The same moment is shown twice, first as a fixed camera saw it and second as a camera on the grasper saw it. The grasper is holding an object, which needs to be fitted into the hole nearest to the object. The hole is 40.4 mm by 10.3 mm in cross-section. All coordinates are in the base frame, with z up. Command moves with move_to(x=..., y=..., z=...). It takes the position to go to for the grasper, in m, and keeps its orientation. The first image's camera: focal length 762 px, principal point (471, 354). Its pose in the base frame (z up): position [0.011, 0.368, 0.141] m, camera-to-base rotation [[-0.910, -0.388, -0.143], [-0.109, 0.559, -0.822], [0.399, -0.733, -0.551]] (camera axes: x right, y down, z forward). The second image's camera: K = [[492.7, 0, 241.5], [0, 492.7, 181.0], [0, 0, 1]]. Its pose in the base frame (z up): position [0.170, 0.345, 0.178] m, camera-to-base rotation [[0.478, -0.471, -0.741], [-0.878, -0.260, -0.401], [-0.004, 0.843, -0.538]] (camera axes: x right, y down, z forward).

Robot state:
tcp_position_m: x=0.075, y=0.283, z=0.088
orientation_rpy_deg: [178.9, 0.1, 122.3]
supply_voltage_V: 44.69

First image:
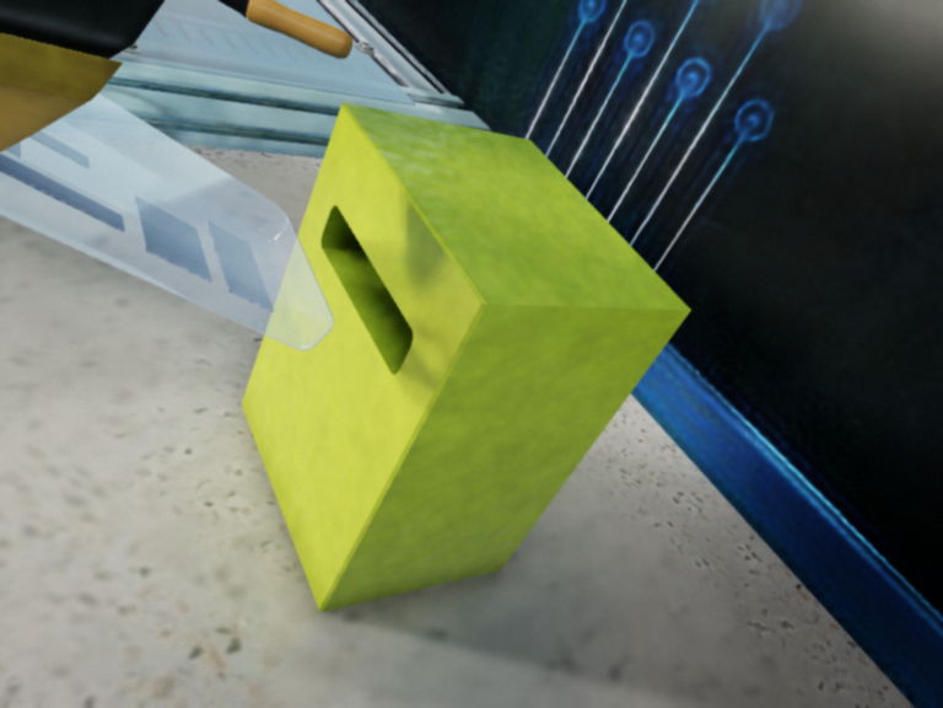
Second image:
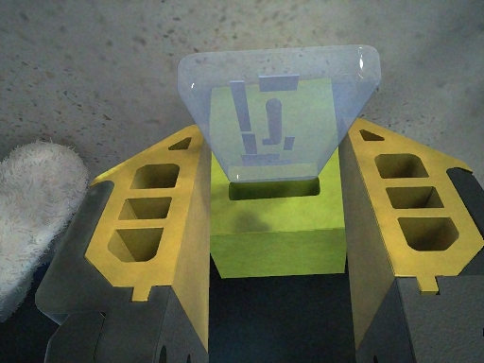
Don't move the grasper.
move_to(x=0.075, y=0.283, z=0.088)
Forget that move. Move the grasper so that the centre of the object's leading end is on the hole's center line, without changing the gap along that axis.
move_to(x=0.075, y=0.283, z=0.088)
